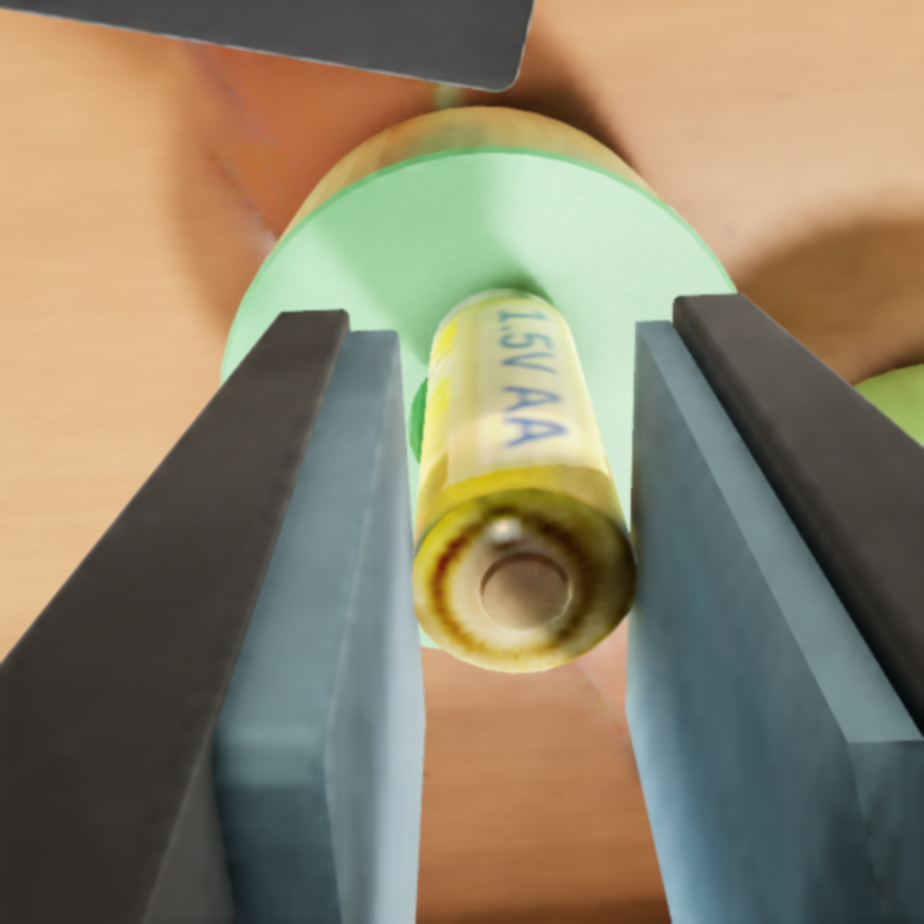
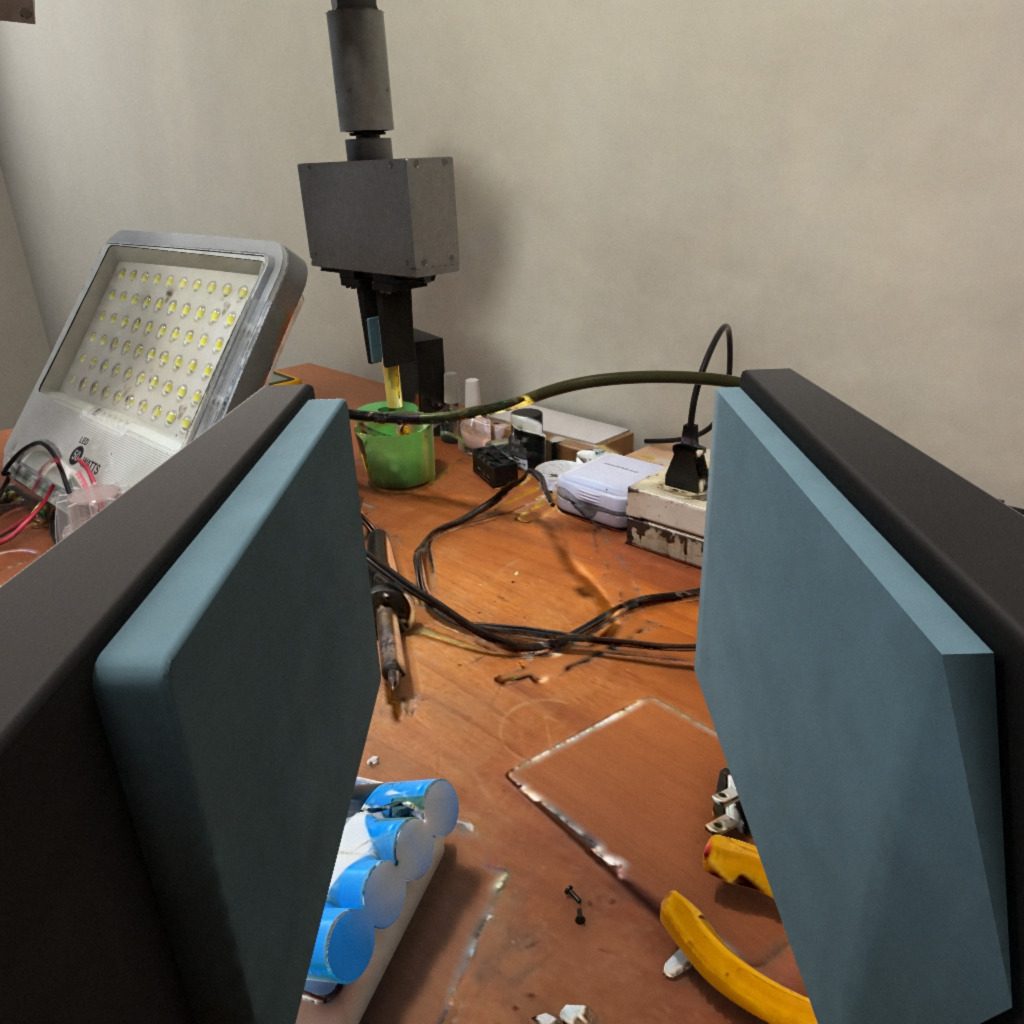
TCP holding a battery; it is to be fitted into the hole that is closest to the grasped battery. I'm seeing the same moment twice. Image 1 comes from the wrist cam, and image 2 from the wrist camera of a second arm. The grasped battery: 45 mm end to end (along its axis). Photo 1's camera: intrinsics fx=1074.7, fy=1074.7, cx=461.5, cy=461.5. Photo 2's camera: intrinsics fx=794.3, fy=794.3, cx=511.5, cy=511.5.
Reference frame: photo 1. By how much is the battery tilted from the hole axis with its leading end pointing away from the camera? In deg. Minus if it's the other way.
-1
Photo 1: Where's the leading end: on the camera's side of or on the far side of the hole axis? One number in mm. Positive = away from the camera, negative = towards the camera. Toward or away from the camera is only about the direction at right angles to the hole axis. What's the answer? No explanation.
-7.9
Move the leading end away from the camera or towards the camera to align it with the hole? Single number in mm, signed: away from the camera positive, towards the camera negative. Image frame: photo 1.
7.9
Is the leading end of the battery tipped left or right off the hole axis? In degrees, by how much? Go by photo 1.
right, 1 deg
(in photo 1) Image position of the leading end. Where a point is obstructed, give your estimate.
x=502, y=356
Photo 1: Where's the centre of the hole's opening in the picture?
x=490, y=427
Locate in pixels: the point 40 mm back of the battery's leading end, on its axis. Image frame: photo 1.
x=522, y=553
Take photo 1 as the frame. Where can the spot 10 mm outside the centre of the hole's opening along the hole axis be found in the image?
x=494, y=466
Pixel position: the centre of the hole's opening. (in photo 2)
x=386, y=409
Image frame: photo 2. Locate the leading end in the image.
x=394, y=406
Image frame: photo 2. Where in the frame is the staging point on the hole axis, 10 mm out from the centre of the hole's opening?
x=385, y=398
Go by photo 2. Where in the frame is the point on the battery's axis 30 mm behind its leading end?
x=391, y=373
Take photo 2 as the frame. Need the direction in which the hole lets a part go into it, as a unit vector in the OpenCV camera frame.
[0.03, 0.91, 0.41]
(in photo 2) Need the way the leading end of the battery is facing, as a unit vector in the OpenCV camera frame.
[0.04, 0.91, 0.41]
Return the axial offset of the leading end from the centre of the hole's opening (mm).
1.3 mm
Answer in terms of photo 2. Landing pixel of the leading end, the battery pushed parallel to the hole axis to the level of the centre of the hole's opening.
x=395, y=407
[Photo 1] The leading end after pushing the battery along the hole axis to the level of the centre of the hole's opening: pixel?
x=502, y=352
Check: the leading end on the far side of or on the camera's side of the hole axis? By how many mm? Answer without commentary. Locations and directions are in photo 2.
far side, 3.4 mm
